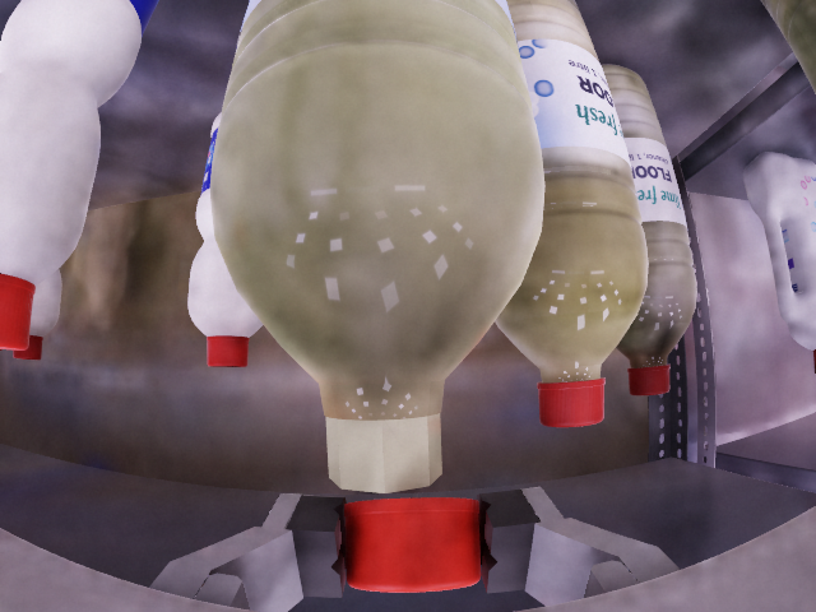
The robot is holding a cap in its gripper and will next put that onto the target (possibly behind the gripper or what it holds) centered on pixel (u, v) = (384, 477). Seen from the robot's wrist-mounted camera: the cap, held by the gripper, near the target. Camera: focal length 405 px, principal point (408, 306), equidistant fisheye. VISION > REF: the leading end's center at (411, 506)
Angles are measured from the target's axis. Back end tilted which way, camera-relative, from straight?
Toward the camera.

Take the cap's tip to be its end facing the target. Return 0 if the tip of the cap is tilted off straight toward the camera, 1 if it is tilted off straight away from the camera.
1
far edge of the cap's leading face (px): (409, 512)
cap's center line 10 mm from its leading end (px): (412, 548)
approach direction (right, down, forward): [-0.04, -0.99, 0.16]
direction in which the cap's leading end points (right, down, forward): [-0.03, -0.82, 0.57]
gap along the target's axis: 7.3 mm
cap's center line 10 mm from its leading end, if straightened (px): (413, 544)
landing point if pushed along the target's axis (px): (410, 476)
